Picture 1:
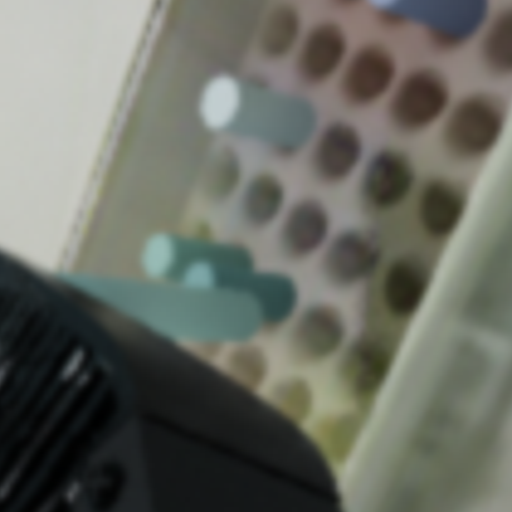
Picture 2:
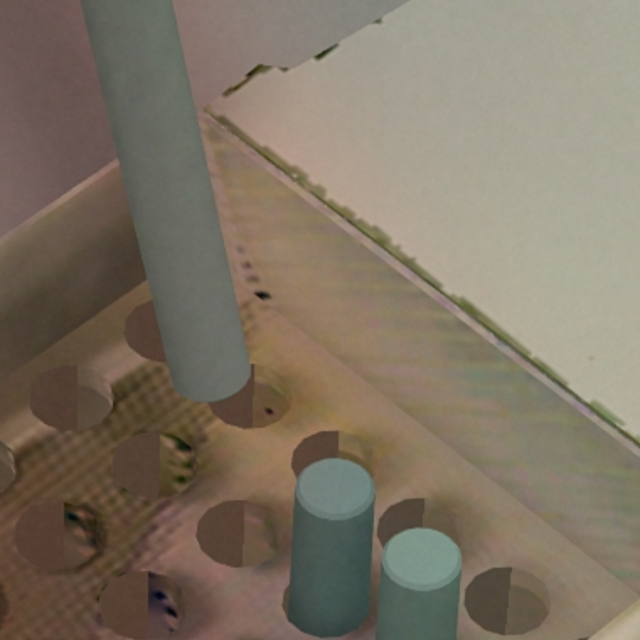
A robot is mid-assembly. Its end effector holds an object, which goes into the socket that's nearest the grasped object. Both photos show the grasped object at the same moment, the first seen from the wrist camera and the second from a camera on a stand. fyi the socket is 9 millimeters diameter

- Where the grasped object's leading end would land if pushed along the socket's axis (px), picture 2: (208, 520)
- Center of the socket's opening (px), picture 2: (239, 533)
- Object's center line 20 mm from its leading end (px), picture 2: (177, 224)
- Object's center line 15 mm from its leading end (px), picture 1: (185, 313)
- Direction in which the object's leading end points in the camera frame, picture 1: [0.65, 0.01, 0.76]
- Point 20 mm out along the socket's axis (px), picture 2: (244, 406)
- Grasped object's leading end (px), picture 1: (242, 317)
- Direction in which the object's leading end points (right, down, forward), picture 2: [0.12, 0.73, 0.67]
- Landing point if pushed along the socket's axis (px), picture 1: (340, 332)
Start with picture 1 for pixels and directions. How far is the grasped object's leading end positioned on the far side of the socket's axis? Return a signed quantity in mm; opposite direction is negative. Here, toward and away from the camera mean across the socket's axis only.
-3.6
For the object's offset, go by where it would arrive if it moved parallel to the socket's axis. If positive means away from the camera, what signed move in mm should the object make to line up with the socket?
+3.6 mm
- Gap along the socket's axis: 22.1 mm
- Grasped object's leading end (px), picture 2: (212, 378)
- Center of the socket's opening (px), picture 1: (324, 329)
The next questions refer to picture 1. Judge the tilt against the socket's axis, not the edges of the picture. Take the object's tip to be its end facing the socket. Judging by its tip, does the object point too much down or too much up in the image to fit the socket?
up
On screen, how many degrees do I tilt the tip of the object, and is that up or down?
3°, down
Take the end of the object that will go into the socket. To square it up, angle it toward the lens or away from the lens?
Toward the lens
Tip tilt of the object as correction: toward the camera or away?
As correction, the tip should be tilted 14° toward the camera.
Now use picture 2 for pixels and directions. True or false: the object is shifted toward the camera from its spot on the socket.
False
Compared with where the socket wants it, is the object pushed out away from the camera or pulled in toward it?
Pushed out
